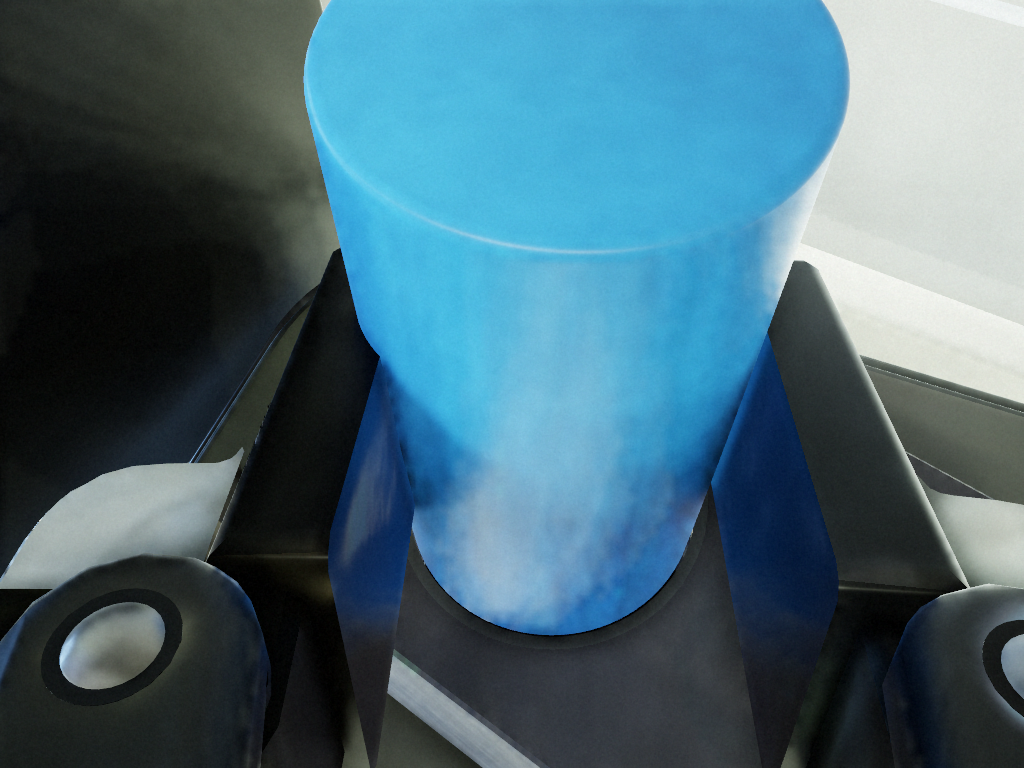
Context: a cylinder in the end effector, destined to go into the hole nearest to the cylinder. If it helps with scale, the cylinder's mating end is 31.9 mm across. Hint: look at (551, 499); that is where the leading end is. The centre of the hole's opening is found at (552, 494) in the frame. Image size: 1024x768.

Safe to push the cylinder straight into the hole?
Not yet. Shift the cylinder 2.0 mm further from the camera. Then guide it straight in.

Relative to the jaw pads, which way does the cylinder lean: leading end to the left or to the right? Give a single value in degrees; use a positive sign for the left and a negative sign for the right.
-1
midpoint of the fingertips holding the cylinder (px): (556, 348)
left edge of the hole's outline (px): (409, 489)
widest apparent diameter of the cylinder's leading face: 279 px
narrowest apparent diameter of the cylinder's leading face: 254 px
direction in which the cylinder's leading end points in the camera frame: [0.01, 0.53, 0.85]
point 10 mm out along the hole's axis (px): (553, 455)
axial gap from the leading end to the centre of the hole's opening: 3.2 mm
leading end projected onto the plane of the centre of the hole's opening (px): (551, 510)
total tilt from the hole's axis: 1 deg
